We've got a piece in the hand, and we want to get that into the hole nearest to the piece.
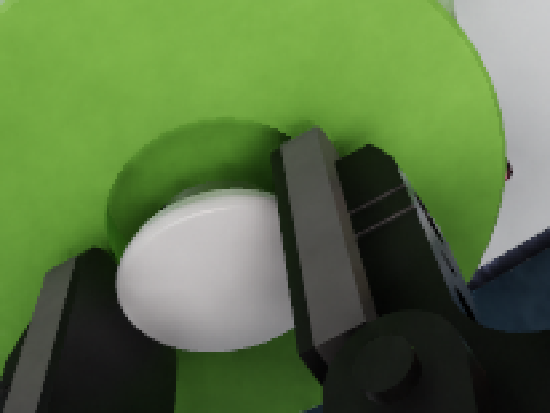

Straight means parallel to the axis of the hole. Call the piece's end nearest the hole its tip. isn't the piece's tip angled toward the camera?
yes

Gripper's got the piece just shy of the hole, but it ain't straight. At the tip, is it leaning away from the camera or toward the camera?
Toward
